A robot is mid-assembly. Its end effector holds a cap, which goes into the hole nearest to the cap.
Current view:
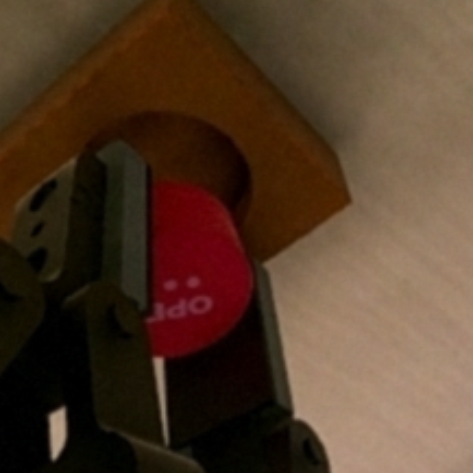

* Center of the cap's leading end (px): (158, 249)
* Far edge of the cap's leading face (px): (153, 310)
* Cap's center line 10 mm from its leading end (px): (168, 282)
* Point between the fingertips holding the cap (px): (157, 255)
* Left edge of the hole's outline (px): (71, 185)
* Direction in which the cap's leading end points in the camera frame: [-0.19, -0.51, 0.84]
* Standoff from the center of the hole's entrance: 11.3 mm
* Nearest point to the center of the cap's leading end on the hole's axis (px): (159, 226)
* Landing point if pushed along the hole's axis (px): (160, 215)

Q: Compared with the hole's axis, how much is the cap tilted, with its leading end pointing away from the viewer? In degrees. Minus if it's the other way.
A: +2

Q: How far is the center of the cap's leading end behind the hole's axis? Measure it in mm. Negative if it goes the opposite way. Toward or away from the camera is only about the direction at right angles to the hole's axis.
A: +5.2

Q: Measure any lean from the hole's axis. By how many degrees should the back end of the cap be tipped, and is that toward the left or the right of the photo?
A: 13°, toward the left.
